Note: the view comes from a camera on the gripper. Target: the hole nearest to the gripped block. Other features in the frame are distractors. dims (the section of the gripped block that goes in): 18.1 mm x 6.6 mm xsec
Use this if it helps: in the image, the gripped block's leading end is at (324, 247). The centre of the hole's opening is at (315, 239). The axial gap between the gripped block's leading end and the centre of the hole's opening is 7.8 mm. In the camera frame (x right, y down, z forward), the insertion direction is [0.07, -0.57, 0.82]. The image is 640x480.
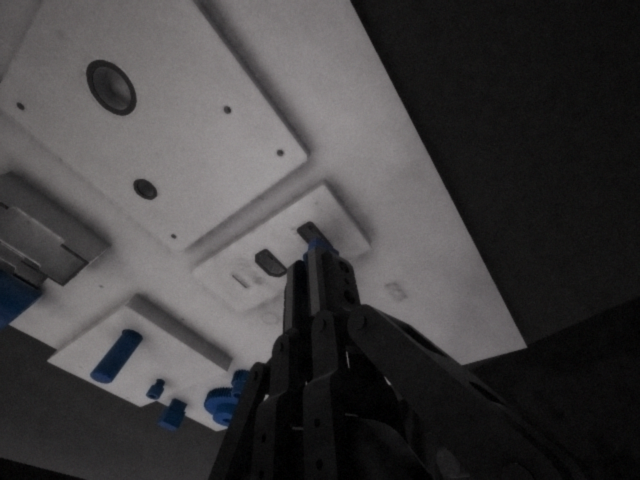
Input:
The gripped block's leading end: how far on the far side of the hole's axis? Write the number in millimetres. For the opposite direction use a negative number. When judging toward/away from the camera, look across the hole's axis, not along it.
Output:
-1
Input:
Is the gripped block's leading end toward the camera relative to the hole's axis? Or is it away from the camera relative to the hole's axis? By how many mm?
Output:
toward, 1 mm
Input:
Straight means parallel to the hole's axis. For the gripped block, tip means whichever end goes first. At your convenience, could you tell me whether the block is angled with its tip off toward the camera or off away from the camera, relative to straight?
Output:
Toward
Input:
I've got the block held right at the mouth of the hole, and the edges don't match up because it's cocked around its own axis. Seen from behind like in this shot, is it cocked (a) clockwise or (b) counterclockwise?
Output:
b
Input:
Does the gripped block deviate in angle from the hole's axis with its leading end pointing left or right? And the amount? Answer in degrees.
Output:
left, 2°
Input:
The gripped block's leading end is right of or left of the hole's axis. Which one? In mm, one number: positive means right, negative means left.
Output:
6
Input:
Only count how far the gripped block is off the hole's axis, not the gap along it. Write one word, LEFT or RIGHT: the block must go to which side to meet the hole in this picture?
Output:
LEFT
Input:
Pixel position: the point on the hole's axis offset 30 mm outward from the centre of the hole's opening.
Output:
(309, 272)
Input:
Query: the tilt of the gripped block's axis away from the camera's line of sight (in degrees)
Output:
43°
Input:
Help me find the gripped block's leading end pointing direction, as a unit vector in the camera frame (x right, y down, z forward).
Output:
[0.06, -0.66, 0.75]
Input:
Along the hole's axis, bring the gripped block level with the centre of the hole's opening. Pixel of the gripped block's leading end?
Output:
(325, 239)
